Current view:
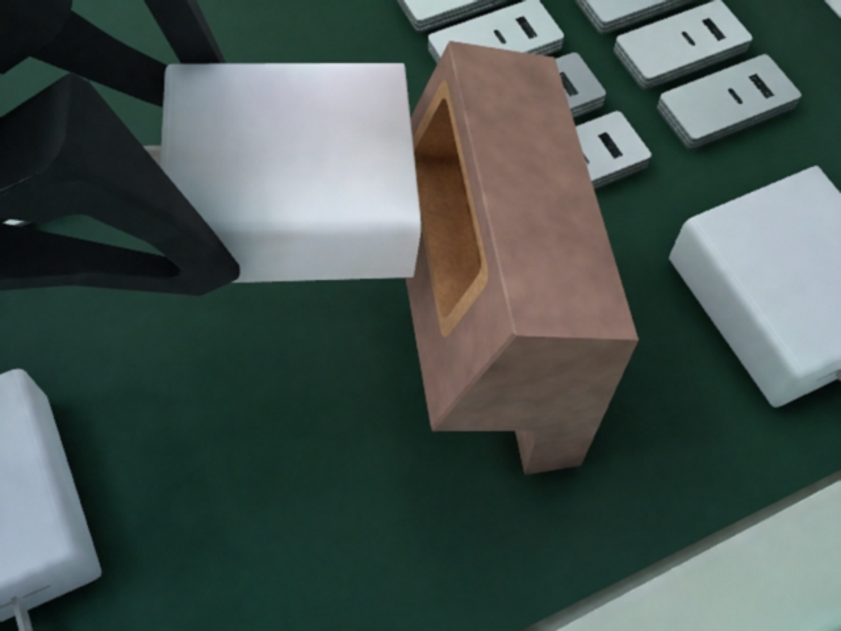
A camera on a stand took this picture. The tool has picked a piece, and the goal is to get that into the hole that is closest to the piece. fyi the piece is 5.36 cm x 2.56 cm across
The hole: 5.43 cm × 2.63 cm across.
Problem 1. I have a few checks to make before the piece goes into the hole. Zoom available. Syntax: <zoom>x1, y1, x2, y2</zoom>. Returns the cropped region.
<zoom>120, 0, 580, 460</zoom>
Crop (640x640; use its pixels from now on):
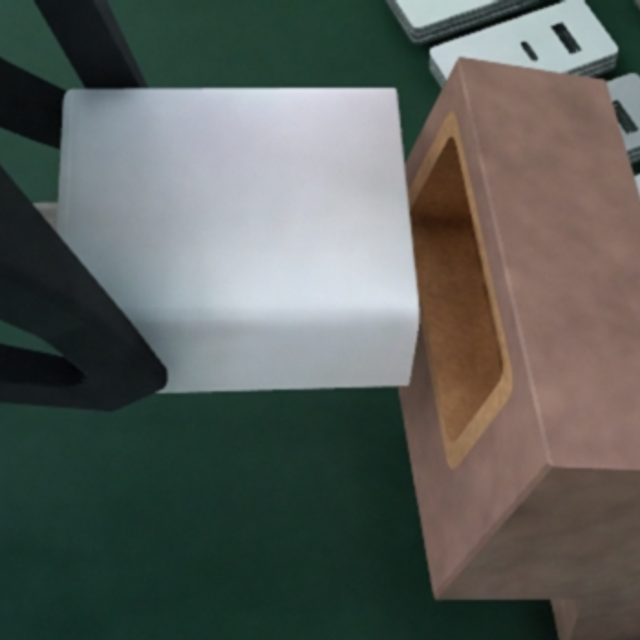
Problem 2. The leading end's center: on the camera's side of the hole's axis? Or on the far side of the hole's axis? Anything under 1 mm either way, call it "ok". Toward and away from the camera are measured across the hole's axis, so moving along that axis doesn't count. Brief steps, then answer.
Leading end at [402, 235], hole at [451, 287]
Gap along the axis ≈ 7.4 mm
Pushed straight in, it lands at [438, 239]
Its miss has a component of 17.8 px away from the camera
Scale that way ≈ 2.01 px/mm
Offset = 17.8 / 2.01 = 8.9 mm
So: far side
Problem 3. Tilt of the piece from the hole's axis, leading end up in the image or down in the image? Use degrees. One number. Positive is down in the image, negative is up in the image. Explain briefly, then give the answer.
Leading end at [402, 235]
50 mm back along its center line: [133, 240]
If it were straight, that would be at [136, 208]
The difference has a component of 31.6 px down in the image
At about 5.61 px/mm, that's 31.6 / 5.61 = 5.6 mm
Its tail end leans asin(5.6 / 50) = 6° that way, so its leading end points up in the image
So: -6
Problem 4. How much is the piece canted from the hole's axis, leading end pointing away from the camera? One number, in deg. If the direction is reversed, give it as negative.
-14
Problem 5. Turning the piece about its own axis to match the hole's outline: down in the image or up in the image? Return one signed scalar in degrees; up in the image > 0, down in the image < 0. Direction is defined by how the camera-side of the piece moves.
+2
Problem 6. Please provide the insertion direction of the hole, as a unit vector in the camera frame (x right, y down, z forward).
[0.93, 0.04, 0.37]
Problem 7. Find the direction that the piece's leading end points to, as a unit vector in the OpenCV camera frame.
[0.99, -0.03, 0.12]
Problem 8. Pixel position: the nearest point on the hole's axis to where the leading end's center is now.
[414, 284]
